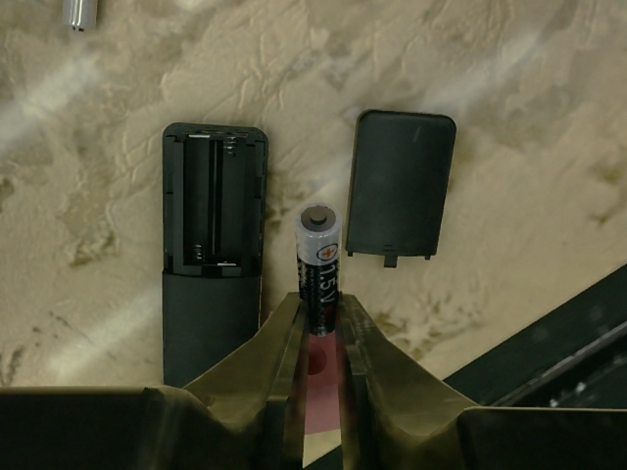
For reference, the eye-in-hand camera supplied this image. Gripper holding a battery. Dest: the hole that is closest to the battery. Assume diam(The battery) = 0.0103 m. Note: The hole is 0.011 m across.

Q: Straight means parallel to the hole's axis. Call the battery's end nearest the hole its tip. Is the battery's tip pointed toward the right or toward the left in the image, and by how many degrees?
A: Toward the right, 8°
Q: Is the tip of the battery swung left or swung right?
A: It's swung right.
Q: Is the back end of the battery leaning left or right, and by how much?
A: Left, 8°
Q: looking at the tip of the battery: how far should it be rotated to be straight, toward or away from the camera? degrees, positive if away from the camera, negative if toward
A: -3°
